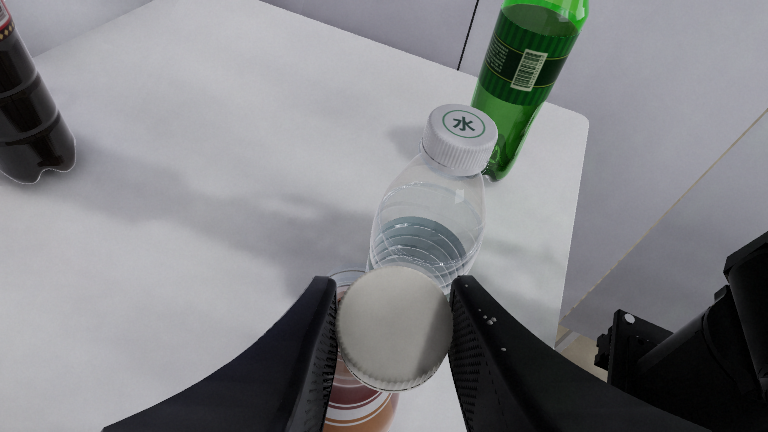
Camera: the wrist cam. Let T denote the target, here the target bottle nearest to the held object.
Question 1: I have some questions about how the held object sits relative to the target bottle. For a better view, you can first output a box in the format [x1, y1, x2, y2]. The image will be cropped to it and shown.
[290, 152, 570, 432]
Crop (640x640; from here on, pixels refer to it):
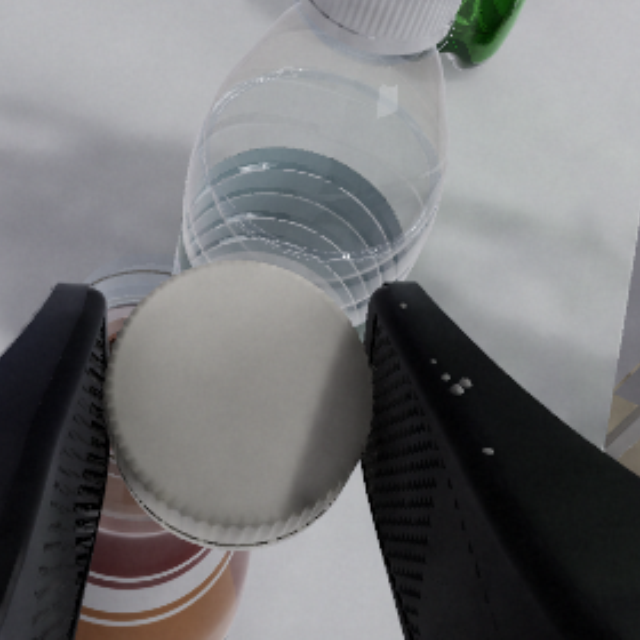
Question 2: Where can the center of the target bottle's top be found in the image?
[154, 326]
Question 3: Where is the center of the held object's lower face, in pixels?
[234, 417]
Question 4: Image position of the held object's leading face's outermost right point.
[357, 447]
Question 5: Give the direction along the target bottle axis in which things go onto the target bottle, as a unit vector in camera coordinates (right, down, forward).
[-0.13, 0.64, 0.76]
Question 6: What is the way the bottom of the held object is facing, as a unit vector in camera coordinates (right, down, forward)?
[-0.01, 0.50, 0.87]
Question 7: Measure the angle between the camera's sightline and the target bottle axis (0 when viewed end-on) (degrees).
29.9 degrees
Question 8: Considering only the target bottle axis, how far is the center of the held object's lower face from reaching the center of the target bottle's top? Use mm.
7 mm
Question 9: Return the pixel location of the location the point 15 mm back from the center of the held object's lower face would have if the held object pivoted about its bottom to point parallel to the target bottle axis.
[254, 362]
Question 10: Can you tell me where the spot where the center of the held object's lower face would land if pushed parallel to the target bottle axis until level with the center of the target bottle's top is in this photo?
[226, 441]
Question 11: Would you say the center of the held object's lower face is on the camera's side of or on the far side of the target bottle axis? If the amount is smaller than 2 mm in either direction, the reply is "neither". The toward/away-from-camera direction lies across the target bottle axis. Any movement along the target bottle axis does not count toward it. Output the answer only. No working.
Camera's side
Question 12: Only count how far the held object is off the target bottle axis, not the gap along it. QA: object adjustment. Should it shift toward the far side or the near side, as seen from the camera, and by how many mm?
Far side, 14 mm
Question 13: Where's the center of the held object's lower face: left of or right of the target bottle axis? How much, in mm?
Right, 13 mm
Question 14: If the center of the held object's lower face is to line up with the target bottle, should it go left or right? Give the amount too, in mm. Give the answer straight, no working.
Left, 13 mm
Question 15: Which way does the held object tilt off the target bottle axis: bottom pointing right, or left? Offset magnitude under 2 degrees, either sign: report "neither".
Right
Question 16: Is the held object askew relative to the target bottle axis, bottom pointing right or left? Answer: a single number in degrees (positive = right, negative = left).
4.5
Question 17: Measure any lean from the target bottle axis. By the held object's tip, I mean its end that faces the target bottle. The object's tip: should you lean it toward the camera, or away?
toward
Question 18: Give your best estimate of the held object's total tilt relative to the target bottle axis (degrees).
12.3 degrees
